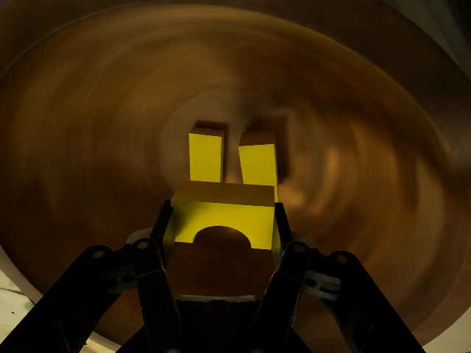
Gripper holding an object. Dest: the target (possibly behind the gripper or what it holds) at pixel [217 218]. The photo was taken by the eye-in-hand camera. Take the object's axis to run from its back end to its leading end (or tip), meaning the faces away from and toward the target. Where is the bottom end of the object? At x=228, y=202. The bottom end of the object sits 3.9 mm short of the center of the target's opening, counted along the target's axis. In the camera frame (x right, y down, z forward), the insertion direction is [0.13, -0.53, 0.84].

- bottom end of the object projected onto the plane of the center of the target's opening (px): x=229, y=198
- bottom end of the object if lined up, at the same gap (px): x=216, y=221
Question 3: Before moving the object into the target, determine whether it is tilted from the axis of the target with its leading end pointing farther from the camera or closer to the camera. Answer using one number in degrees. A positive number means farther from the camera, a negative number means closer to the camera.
+10
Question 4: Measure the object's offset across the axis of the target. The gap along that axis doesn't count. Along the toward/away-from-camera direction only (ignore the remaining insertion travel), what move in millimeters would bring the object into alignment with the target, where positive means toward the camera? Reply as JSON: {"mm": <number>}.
{"mm": -20.2}
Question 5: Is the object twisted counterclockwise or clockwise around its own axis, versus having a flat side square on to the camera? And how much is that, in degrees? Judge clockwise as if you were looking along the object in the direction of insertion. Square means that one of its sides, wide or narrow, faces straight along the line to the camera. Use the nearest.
counterclockwise, 14°
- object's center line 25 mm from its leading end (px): x=222, y=221
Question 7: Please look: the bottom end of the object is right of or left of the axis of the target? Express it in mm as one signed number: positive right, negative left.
+4.3
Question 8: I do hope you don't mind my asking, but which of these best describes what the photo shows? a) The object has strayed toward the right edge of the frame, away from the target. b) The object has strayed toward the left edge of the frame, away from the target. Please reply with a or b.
a
